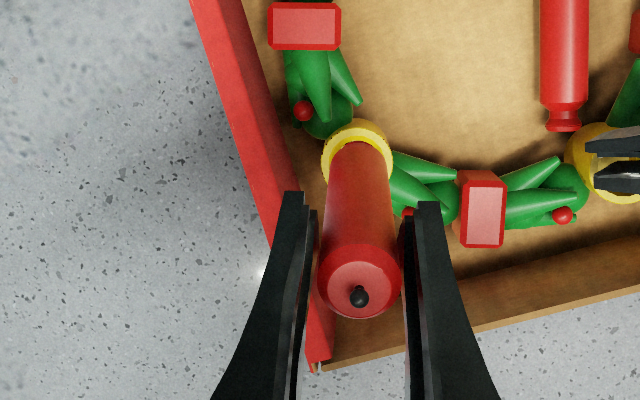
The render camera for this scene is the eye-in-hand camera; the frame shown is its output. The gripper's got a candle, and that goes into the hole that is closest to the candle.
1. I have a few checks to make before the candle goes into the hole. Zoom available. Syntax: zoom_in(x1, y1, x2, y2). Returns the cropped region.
zoom_in(290, 50, 460, 220)
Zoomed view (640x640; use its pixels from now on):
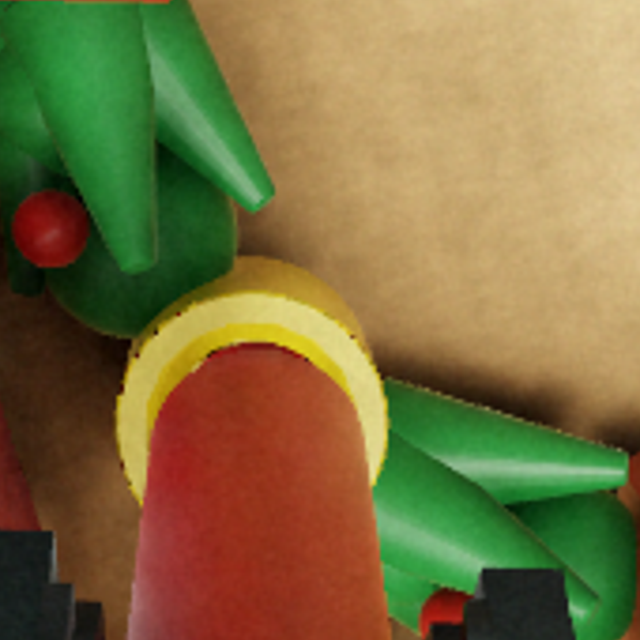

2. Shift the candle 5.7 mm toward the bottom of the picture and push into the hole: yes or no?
No. Swing the candle's back end 8 deg toward the top of the picture, pivoting on its leading end. Then make that move, and slide it straight in.
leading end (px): (257, 411)
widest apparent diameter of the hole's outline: 212 px
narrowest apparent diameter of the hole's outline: 206 px
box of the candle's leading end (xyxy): [179, 336, 335, 485]
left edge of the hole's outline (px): (145, 426)
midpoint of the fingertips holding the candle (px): (261, 616)
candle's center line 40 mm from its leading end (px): (258, 604)
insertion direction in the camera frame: [0.04, -0.23, 0.97]
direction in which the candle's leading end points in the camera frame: [0.05, -0.36, 0.93]
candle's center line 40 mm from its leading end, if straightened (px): (264, 519)
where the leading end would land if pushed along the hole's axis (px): (253, 362)
